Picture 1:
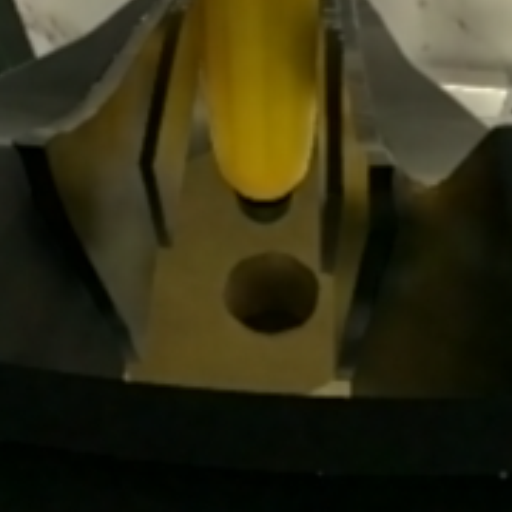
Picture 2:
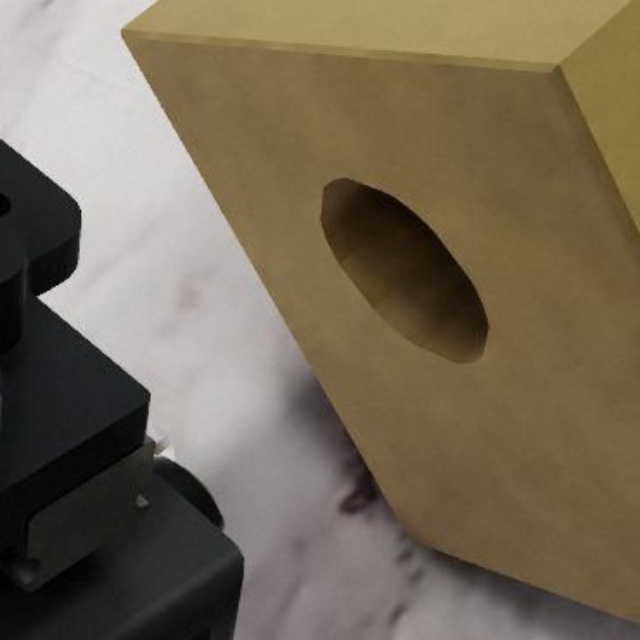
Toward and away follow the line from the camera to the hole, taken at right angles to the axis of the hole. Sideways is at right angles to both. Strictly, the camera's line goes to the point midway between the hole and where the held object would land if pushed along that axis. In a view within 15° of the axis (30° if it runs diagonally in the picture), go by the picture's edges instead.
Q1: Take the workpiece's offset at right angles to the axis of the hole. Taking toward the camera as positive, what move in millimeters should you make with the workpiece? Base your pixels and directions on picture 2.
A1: 2.5 mm
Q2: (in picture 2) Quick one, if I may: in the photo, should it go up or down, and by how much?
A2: Up, 2.3 mm
